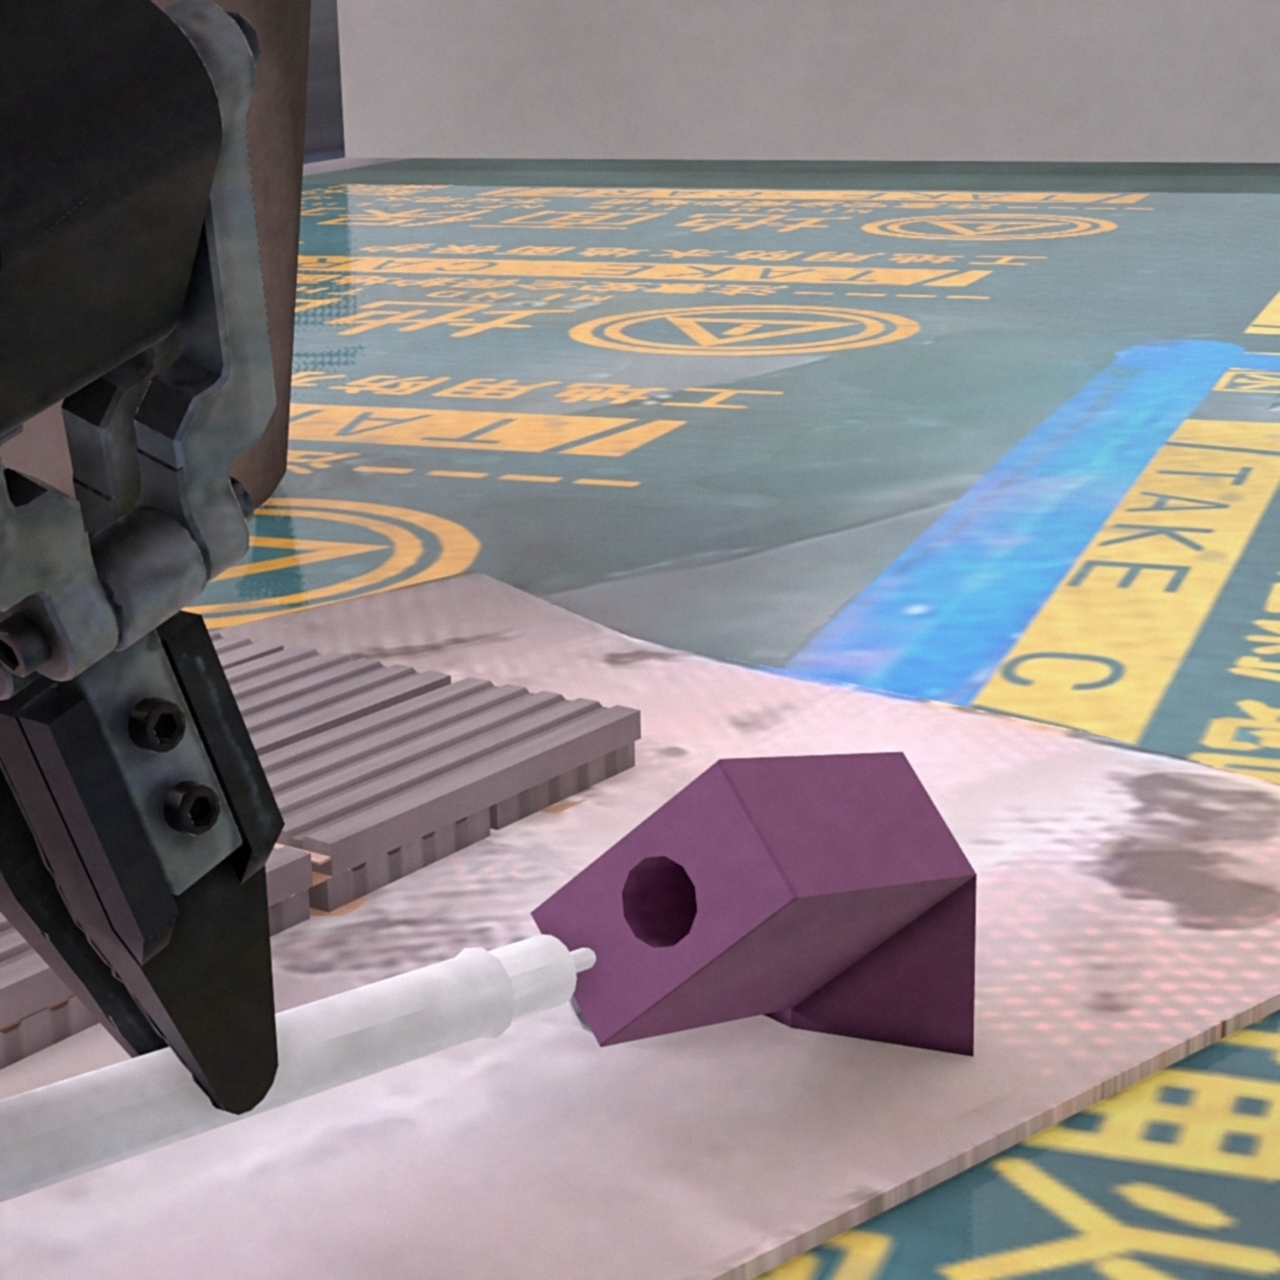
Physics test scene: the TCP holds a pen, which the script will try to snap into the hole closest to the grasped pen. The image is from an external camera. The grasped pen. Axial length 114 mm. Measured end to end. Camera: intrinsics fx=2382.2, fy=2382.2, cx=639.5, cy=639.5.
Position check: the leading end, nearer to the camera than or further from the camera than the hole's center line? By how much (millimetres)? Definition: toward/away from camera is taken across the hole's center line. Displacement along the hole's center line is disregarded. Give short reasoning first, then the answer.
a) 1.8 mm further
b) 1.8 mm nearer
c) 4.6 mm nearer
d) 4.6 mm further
Leading end at (592, 956), hole at (659, 901)
Gap along the axis ≈ 14.3 mm
Pushed straight in, it lands at (654, 946)
Its miss has a component of 10.4 px further from the camera
Scale that way ≈ 5.92 px/mm
Offset = 10.4 / 5.92 = 1.8 mm
Answer: a
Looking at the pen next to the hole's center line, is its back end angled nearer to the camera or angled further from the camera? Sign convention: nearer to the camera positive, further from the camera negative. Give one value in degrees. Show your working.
If it were straight, the pen would be seen about 37° from end-on
It's seen about 44° from end-on
Its back end leans 44 - 37 = 7° further from the camera, so its leading end points nearer to the camera
Answer: -7
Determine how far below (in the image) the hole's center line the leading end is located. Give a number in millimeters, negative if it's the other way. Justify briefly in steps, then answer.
Leading end at (592, 956), hole at (659, 901)
Gap along the axis ≈ 14.3 mm
Pushed straight in, it lands at (654, 946)
Its miss has a component of 43.9 px toward the bottom of the picture
Scale that way ≈ 7.33 px/mm
Offset = 43.9 / 7.33 = 6.0 mm
Answer: 6.0
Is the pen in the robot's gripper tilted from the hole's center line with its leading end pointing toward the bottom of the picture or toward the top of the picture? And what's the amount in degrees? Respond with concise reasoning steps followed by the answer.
Leading end at (592, 956)
50 mm back along its center line: (308, 1049)
If it were straight, that would be at (333, 995)
The difference has a component of 51.3 px toward the bottom of the picture
At about 8.7 px/mm, that's 51.3 / 8.7 = 5.9 mm
Its back end leans asin(5.9 / 50) = 7° that way, so its leading end points toward the top of the picture
Answer: 7° up
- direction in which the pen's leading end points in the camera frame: [0.65, -0.12, 0.75]
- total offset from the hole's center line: 6.2 mm
